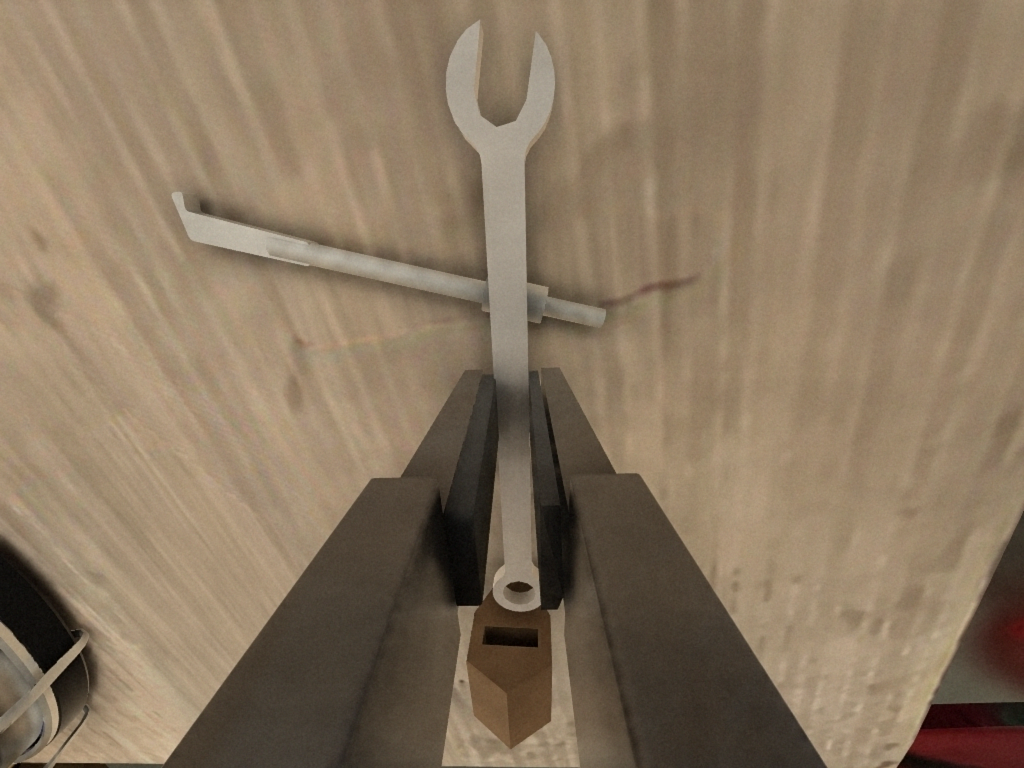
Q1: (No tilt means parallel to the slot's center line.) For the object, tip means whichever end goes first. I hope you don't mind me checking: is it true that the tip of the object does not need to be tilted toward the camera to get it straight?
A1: Yes

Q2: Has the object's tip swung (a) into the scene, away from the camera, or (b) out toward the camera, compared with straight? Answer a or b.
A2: b

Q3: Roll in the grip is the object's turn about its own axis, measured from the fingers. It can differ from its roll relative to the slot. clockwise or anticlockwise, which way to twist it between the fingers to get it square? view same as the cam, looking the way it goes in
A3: anticlockwise

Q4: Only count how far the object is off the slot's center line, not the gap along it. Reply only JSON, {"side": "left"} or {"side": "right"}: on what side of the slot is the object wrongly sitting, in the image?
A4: {"side": "right"}

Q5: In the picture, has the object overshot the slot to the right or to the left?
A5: It has overshot to the right.

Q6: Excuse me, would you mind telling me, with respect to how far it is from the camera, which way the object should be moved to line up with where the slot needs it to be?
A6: Nearer the camera
